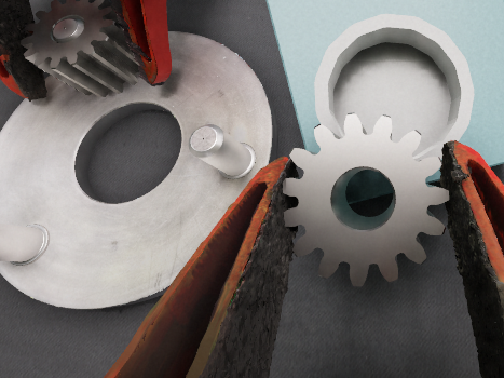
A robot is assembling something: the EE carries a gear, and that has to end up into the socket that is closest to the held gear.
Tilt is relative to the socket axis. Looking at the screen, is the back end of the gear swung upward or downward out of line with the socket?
upward

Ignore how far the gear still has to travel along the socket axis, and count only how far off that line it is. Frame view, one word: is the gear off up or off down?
down

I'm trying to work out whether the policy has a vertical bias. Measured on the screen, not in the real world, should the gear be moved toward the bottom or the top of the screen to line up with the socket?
Top

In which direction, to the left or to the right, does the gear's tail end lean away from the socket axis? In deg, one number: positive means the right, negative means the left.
-3.1

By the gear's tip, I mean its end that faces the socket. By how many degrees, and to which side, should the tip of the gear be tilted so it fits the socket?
3.1° to the left

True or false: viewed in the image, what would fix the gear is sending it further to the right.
True

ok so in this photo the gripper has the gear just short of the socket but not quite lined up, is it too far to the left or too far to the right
too far to the left
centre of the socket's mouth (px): [395, 94]
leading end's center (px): [369, 192]
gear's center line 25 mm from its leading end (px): [363, 199]
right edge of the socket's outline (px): [461, 95]
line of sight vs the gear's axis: 4.8 degrees

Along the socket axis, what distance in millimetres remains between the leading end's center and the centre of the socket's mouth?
Hard to tell from nearly end-on: roughly 0 to 9 mm. A side view would settle it.
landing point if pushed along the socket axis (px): [369, 190]
